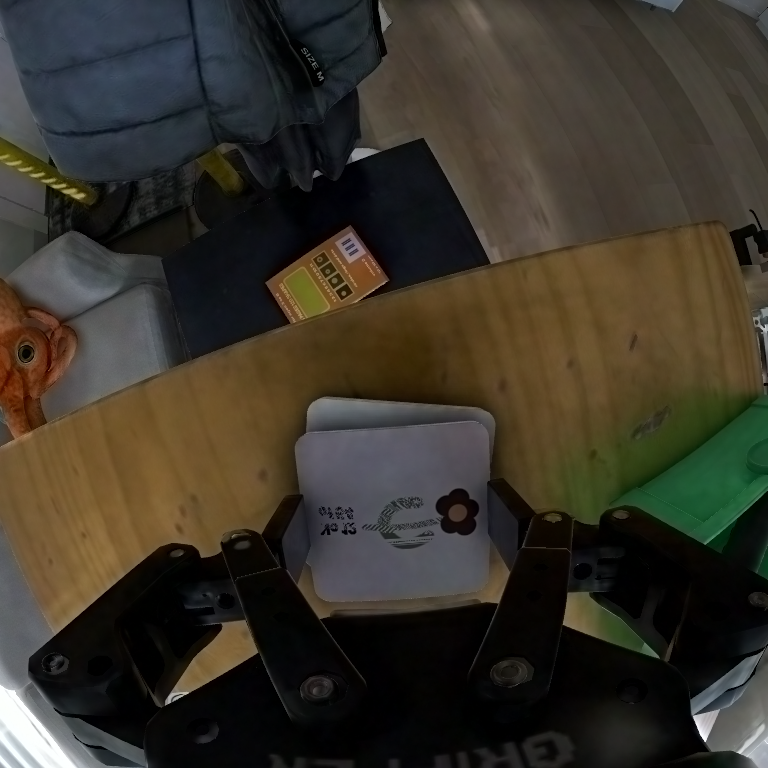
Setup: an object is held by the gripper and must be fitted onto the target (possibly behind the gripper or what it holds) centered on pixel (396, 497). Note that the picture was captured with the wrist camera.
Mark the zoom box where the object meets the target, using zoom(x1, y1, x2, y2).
zoom(170, 280, 550, 660)
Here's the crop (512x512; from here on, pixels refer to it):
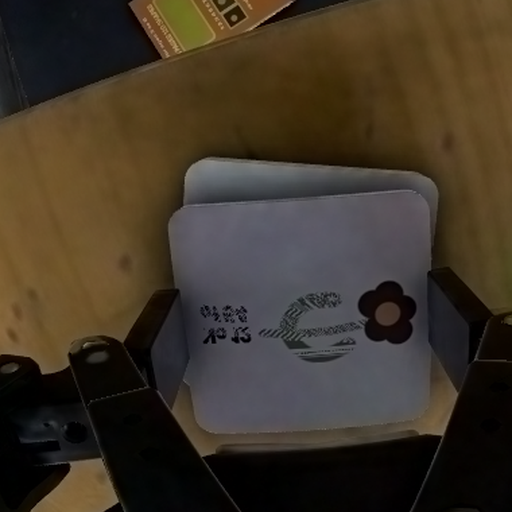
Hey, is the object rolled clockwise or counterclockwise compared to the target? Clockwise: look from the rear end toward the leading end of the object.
Counterclockwise
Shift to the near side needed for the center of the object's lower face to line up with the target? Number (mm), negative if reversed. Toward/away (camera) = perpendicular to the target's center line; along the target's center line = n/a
7.6
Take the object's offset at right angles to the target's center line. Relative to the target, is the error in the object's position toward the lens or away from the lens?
Away from the lens
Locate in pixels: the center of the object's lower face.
(305, 320)
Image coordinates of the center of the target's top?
(305, 292)
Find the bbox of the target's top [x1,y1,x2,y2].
[177, 155, 444, 404]
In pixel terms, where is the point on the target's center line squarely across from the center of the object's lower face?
(305, 295)
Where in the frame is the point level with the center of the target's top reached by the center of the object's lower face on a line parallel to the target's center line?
(305, 317)
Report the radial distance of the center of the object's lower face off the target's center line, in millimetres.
7.6 mm
